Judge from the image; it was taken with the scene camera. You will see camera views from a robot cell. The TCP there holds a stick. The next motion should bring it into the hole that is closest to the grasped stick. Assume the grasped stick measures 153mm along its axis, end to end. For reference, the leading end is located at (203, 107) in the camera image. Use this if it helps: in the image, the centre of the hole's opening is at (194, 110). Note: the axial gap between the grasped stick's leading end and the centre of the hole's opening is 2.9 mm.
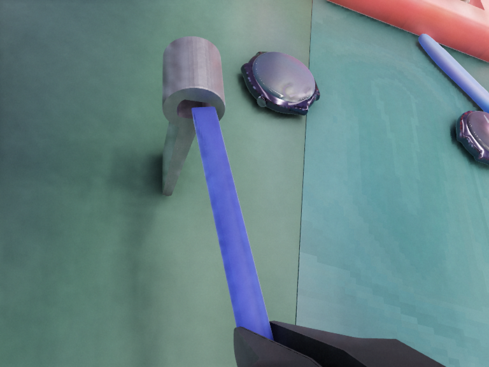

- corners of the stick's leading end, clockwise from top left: (191, 107), (215, 105), (214, 108), (190, 109)
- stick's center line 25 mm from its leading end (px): (216, 166)
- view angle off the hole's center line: 48.0 degrees
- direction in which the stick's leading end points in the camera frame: [-0.22, -0.83, 0.51]
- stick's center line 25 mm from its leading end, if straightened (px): (206, 168)

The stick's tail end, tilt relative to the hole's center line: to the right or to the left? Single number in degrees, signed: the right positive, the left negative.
7.2

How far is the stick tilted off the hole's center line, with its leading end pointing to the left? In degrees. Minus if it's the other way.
7.2

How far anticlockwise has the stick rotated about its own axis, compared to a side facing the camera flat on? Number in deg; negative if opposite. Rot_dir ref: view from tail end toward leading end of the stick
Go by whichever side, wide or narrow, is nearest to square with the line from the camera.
-13.7

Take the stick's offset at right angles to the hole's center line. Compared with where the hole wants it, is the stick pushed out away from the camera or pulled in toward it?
Pulled in

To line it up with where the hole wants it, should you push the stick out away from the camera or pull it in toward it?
Push out

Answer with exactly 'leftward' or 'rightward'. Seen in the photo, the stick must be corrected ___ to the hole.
leftward

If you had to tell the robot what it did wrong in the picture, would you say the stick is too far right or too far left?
I'd say it's too far right.

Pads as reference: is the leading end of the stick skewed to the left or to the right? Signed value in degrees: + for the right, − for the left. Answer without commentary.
0.2

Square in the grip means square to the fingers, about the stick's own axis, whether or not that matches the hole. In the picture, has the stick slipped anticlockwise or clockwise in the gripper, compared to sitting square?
anticlockwise

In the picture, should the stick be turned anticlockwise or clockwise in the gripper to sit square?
clockwise
